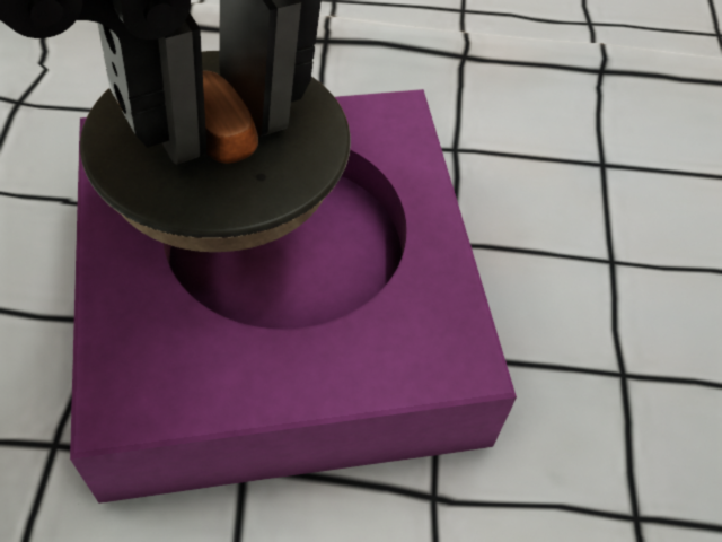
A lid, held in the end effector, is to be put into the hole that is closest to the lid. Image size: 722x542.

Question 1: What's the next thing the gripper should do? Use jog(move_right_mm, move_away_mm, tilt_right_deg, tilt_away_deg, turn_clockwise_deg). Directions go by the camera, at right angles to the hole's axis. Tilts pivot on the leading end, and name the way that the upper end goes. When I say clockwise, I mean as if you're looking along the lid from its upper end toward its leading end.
jog(14.5, -5.6, -2, -4, 0)

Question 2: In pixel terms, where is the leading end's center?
(221, 168)

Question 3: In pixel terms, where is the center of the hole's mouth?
(285, 223)

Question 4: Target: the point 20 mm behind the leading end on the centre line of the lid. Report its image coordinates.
(215, 103)

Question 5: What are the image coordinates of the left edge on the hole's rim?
(162, 234)

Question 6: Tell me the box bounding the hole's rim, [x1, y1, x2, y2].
[162, 135, 406, 328]

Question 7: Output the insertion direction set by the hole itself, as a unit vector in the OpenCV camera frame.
[-0.05, 0.56, 0.83]

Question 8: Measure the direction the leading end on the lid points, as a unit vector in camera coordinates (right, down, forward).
[-0.07, 0.62, 0.78]

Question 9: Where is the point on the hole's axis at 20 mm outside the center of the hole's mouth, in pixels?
(283, 171)

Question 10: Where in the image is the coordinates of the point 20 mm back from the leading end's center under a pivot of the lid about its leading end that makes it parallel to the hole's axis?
(212, 107)

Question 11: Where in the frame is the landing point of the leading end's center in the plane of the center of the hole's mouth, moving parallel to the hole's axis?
(226, 211)

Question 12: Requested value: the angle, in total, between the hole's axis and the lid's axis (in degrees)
4.1°
